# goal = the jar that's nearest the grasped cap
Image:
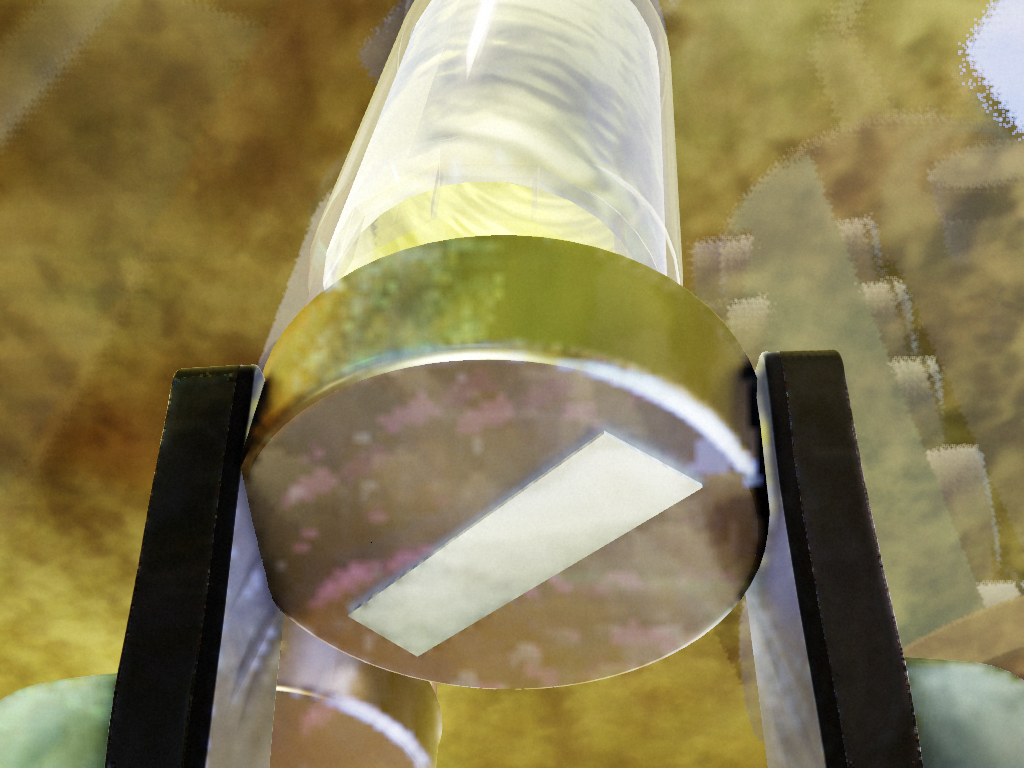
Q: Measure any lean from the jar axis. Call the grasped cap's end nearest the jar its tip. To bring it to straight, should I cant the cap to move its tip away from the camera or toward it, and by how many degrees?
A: Tip away from the camera, 6°
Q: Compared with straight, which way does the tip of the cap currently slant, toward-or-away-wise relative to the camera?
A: Toward the camera
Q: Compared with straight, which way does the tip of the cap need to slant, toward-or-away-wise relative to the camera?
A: Away from the camera
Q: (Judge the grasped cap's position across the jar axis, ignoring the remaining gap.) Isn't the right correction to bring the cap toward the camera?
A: No
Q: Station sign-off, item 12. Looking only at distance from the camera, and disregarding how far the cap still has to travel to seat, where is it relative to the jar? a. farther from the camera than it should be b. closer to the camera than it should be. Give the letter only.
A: b
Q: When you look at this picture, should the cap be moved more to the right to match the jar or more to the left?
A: left
